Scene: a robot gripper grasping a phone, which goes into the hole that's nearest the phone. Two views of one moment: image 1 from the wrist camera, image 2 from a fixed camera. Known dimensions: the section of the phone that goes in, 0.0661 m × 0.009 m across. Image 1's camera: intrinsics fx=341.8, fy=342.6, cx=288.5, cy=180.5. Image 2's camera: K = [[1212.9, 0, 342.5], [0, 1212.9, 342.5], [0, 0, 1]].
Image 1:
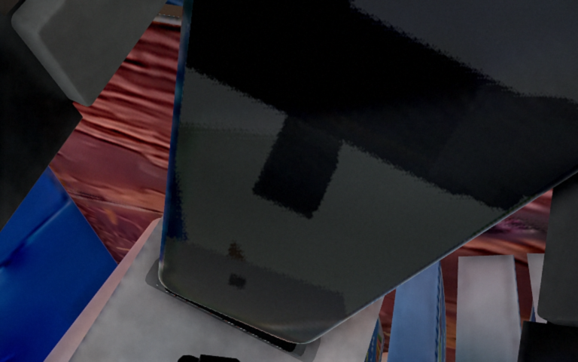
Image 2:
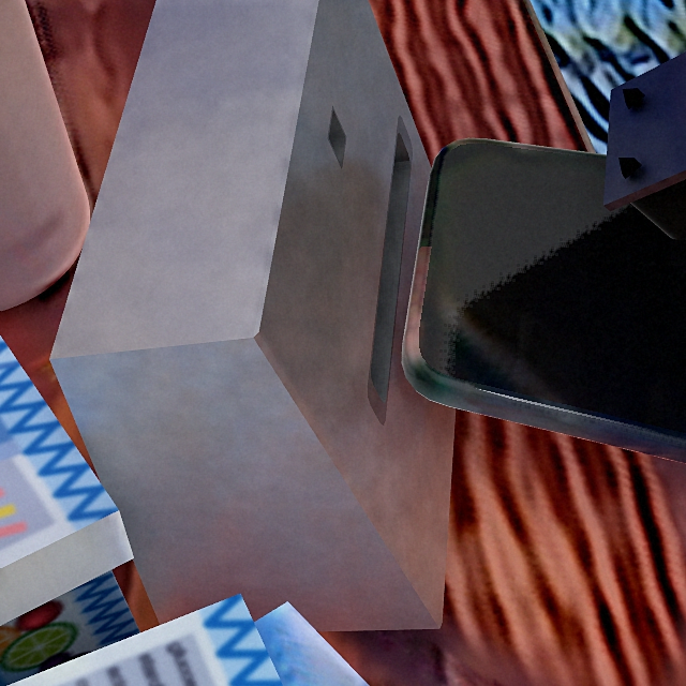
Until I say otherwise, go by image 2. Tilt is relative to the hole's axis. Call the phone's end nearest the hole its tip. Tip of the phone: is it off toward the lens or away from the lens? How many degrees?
Toward the lens, 17°
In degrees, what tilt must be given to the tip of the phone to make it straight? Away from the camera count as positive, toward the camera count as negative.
+17°
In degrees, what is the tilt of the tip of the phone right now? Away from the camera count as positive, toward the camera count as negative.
-17°
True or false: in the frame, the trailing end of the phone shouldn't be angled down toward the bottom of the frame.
True
